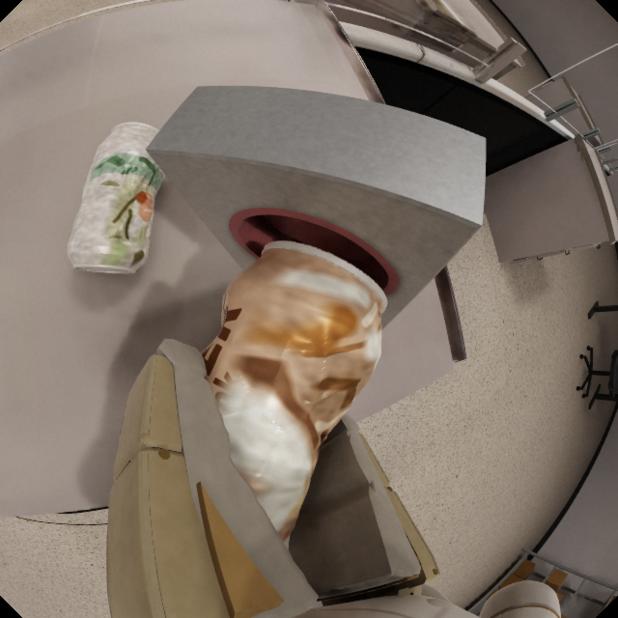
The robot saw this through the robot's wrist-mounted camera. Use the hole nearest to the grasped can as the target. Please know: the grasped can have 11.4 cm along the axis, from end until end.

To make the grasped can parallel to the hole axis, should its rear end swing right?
Yes
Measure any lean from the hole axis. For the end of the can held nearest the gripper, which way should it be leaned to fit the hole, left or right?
right
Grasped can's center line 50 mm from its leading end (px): (270, 391)
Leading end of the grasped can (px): (324, 278)
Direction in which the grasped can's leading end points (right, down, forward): [0.42, -0.88, 0.19]
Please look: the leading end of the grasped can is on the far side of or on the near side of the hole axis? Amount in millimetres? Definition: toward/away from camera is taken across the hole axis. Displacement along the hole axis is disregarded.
Far side, 1 mm
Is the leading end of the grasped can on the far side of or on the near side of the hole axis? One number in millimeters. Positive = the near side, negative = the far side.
-1
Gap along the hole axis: 5 mm
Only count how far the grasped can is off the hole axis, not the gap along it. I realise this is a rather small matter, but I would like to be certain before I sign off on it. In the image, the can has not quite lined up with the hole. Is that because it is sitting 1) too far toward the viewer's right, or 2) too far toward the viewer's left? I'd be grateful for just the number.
1
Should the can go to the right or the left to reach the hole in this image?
The left
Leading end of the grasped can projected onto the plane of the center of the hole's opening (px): (328, 267)
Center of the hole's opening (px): (311, 260)
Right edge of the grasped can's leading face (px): (383, 307)
